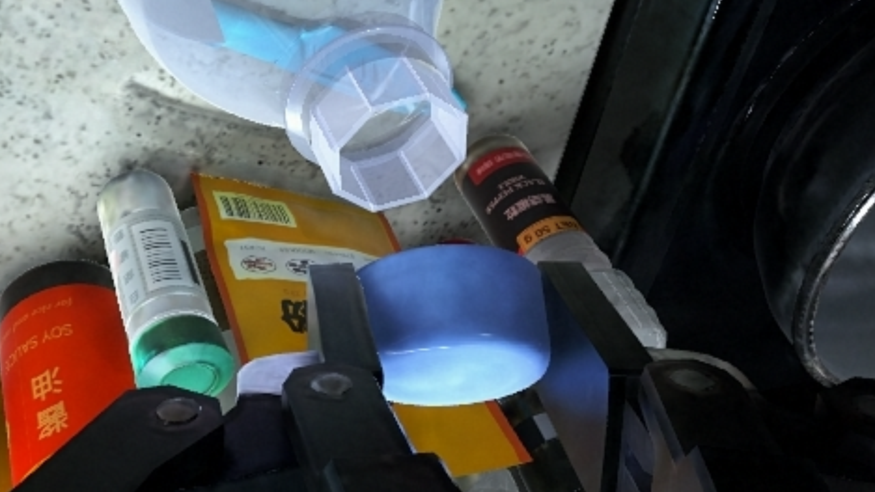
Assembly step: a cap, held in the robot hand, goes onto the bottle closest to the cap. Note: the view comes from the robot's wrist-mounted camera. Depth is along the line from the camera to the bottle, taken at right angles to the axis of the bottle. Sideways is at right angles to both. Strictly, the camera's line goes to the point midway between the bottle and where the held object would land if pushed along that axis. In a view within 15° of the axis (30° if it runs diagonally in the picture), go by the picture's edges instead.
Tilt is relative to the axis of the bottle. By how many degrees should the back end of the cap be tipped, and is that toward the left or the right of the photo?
21°, toward the right.
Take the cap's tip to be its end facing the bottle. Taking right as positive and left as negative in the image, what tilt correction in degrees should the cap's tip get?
-21°
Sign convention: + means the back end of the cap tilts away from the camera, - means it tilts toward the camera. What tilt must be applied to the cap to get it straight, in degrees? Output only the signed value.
-11
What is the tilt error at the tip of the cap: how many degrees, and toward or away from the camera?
11° toward the camera
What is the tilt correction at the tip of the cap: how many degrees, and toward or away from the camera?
11° away from the camera
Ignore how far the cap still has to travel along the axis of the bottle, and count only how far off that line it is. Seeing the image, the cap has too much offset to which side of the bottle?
The left
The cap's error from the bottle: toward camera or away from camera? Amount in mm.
Away from camera, 8.2 mm.
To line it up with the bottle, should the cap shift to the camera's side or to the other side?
the camera's side
